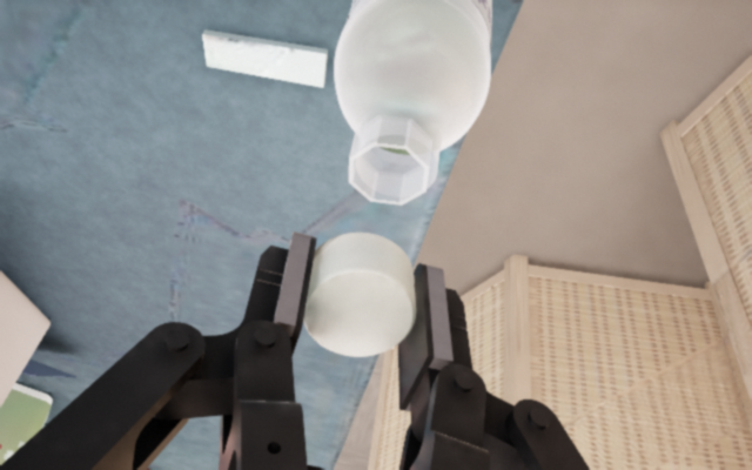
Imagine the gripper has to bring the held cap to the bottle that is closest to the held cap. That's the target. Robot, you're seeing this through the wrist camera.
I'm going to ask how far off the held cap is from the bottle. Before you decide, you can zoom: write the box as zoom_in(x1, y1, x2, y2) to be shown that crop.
zoom_in(240, 70, 540, 370)
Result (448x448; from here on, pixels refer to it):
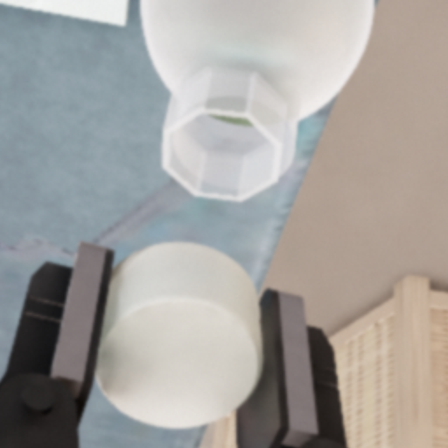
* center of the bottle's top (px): [221, 156]
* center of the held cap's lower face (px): [177, 312]
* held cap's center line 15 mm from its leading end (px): [177, 360]
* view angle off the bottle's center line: 43°
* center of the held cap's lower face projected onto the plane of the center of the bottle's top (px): [199, 199]
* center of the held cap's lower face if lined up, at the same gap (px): [201, 270]

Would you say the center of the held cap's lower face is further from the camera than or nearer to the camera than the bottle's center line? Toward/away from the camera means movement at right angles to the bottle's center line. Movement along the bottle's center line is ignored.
further

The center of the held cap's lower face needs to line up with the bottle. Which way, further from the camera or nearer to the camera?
nearer

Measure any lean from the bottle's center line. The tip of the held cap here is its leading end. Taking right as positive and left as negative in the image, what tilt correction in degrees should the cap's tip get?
6°

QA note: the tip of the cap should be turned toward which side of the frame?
Right

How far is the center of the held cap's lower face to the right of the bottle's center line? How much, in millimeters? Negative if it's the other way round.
-3.1

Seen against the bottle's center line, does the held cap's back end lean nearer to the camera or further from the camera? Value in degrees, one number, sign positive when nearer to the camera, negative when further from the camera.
17
